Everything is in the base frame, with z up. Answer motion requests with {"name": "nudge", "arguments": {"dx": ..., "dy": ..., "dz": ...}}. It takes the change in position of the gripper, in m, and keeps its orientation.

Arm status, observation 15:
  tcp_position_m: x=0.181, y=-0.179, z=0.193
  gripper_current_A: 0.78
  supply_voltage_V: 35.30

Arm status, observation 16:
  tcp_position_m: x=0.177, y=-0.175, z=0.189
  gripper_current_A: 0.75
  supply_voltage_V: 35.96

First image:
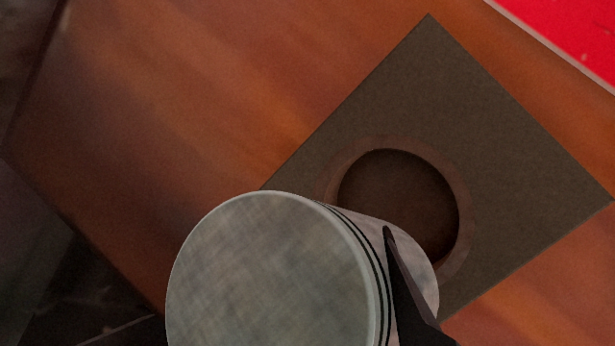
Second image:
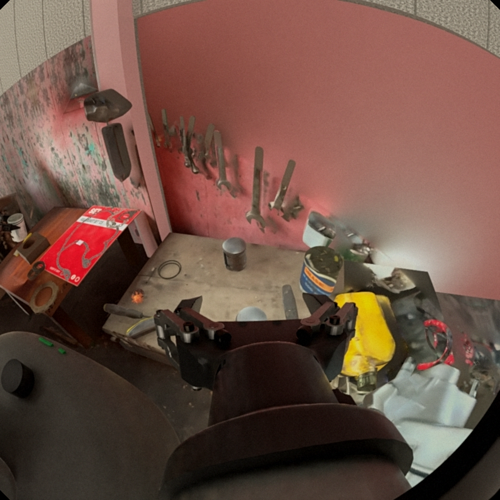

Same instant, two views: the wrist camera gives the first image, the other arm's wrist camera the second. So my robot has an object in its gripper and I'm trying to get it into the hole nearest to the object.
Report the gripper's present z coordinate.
0.189
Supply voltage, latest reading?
35.96 V
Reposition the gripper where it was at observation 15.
{"name": "nudge", "arguments": {"dx": 0.004, "dy": -0.004, "dz": 0.004}}
